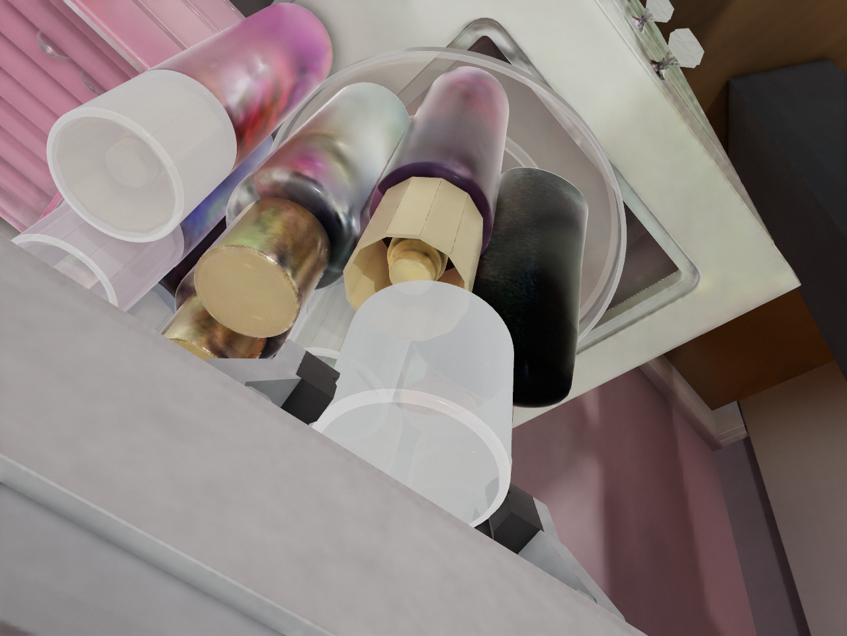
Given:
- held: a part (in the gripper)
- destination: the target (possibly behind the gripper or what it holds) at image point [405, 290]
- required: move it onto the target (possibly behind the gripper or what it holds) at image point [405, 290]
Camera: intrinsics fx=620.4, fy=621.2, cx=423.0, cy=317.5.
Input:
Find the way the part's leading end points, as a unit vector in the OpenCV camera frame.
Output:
[0.14, -0.56, 0.82]
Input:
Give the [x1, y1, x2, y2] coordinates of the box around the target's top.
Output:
[344, 233, 469, 340]
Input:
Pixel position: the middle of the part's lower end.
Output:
(429, 352)
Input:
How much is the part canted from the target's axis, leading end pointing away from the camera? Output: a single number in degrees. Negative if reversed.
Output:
3
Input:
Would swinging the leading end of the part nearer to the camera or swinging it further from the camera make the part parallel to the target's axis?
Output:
Nearer
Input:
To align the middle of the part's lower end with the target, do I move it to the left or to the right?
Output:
Left
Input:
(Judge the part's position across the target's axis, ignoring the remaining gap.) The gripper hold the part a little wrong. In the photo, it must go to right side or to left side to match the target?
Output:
Left side
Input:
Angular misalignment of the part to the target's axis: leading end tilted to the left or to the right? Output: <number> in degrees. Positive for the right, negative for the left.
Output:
-2
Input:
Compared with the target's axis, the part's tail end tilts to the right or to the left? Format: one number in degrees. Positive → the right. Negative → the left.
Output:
2
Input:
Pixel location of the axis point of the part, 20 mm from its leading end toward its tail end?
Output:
(419, 397)
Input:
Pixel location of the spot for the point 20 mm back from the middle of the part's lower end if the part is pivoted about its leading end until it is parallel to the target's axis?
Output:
(416, 399)
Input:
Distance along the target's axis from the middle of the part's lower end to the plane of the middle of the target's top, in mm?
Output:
29.1 mm
